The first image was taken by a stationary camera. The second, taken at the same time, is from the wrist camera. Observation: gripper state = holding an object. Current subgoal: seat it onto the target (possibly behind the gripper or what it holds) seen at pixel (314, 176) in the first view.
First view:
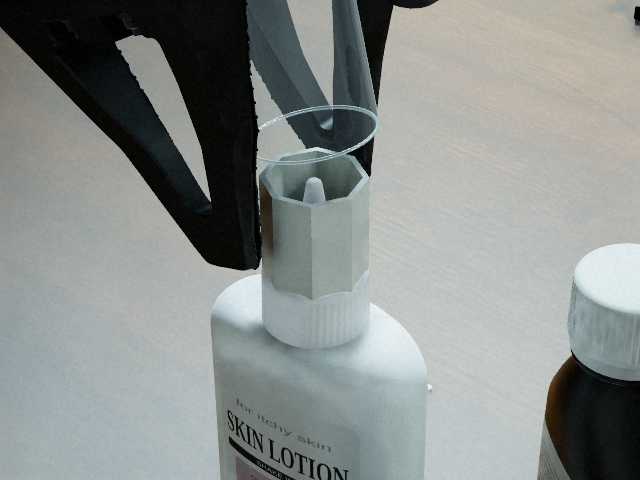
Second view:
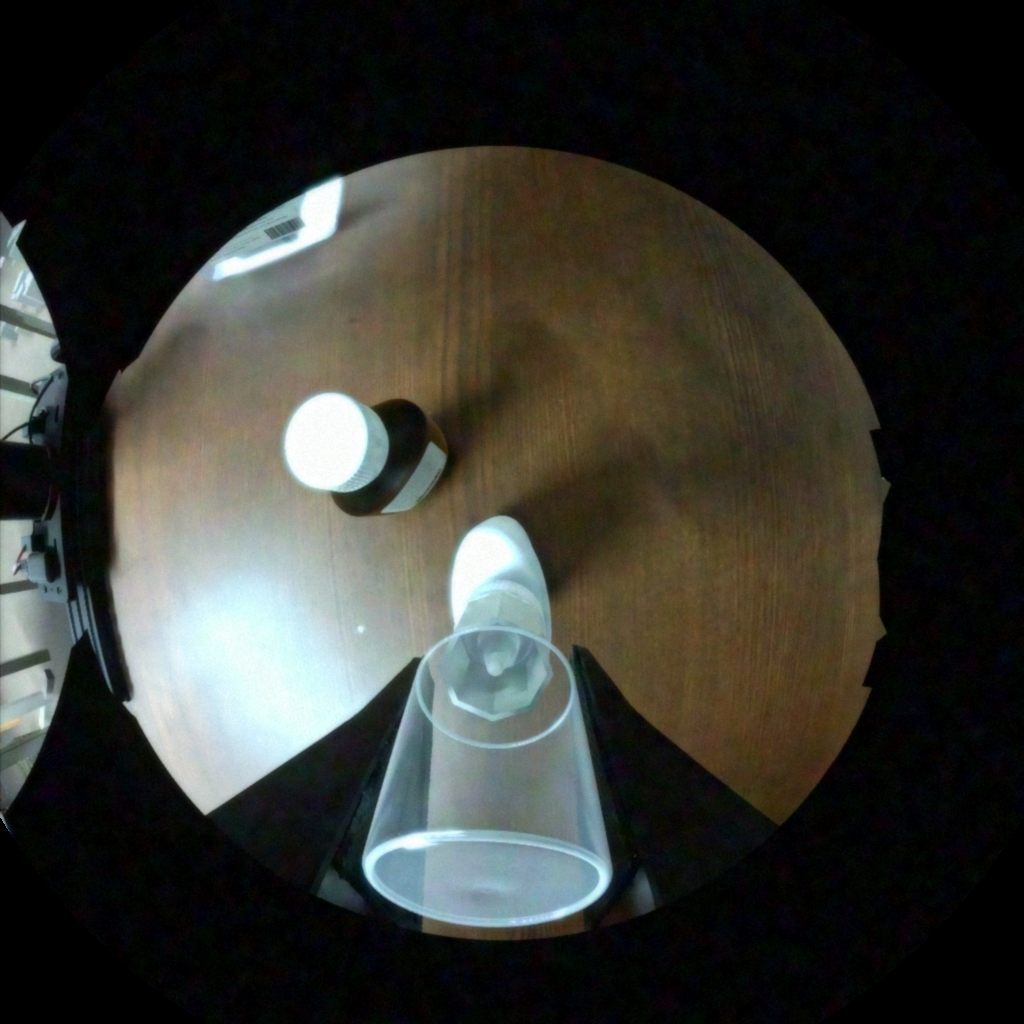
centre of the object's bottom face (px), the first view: (312, 135)
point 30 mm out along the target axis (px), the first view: (312, 63)
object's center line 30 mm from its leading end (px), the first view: (288, 11)
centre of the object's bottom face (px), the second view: (495, 692)
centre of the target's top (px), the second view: (495, 671)
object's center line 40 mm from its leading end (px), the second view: (486, 881)
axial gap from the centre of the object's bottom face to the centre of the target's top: 11.6 mm
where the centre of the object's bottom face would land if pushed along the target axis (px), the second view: (497, 669)
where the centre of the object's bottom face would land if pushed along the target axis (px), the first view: (313, 178)
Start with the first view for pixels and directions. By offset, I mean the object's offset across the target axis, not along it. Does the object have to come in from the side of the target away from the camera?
No
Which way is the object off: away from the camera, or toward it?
toward
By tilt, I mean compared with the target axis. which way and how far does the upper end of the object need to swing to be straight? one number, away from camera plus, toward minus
-9°
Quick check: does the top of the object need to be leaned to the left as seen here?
No.
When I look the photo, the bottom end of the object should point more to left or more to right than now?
left
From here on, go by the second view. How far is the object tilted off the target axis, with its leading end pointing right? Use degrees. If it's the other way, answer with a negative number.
-2
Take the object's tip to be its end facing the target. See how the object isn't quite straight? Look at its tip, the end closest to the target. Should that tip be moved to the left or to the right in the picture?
Right
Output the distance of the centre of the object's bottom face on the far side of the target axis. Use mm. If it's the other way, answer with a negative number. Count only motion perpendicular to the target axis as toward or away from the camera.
-0.4
